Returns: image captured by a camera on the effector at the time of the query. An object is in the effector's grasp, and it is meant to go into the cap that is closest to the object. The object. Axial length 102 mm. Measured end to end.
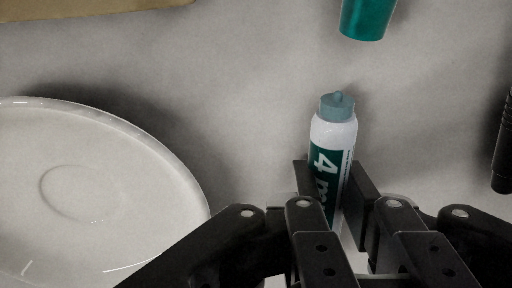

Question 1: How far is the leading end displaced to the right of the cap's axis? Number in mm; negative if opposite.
-2

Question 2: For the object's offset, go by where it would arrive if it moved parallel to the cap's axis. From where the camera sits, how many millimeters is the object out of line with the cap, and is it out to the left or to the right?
2 mm, to the left

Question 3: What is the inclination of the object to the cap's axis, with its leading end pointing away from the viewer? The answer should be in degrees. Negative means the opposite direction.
5

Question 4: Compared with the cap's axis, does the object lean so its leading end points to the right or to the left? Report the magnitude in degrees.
6° left

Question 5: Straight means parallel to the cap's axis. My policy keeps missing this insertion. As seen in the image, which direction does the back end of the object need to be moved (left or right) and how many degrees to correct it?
Left, 6 degrees

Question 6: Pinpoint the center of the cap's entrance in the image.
[360, 32]

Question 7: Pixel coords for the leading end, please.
[338, 90]

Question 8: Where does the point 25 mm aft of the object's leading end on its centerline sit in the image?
[331, 148]

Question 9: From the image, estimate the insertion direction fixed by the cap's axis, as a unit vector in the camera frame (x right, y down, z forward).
[0.09, -0.78, -0.62]

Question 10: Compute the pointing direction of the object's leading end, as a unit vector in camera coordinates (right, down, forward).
[0.01, -0.85, -0.53]

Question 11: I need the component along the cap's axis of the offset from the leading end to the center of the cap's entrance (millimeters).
23

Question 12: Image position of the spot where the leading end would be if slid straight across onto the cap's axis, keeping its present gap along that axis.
[345, 92]

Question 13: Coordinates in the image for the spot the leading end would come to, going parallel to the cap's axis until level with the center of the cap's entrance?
[353, 30]

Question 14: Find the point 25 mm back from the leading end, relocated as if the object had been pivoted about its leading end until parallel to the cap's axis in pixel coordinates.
[325, 144]
